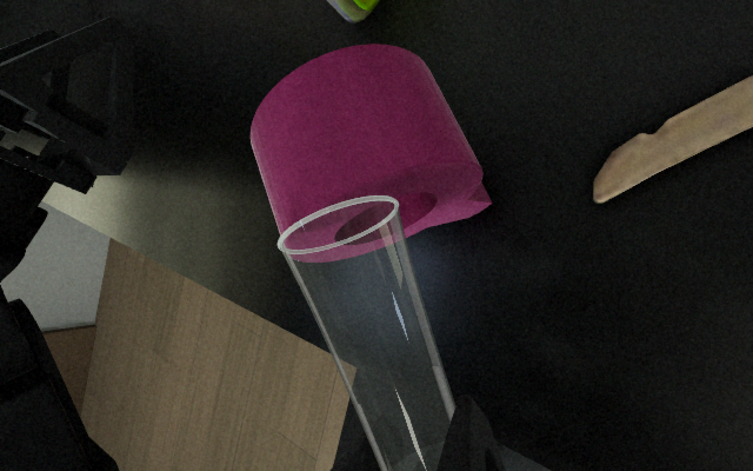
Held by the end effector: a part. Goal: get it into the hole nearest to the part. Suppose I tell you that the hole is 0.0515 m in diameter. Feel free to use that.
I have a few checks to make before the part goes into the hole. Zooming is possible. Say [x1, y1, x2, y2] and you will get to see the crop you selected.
[0, 21, 450, 471]
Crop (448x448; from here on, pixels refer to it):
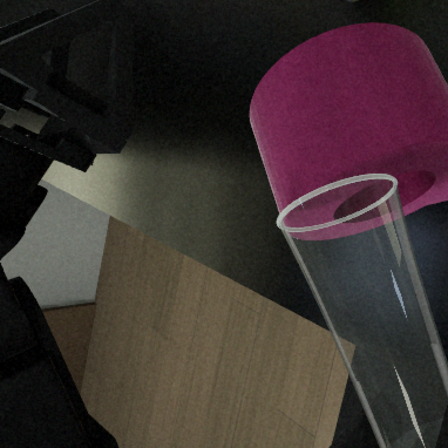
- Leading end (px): [338, 203]
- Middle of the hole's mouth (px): [385, 199]
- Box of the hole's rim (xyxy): [333, 170, 436, 223]
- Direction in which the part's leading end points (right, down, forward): [-0.36, -0.91, 0.23]
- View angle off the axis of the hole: 73°
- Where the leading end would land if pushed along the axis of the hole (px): [335, 194]
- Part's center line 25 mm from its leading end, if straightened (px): [361, 264]
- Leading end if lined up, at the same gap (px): [388, 206]
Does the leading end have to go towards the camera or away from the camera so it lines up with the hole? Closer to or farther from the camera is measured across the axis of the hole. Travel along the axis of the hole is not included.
Away
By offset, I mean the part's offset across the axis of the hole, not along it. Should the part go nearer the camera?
No
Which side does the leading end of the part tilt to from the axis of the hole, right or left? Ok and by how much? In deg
0°
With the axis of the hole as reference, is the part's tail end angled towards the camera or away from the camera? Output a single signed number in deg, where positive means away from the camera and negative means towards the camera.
3
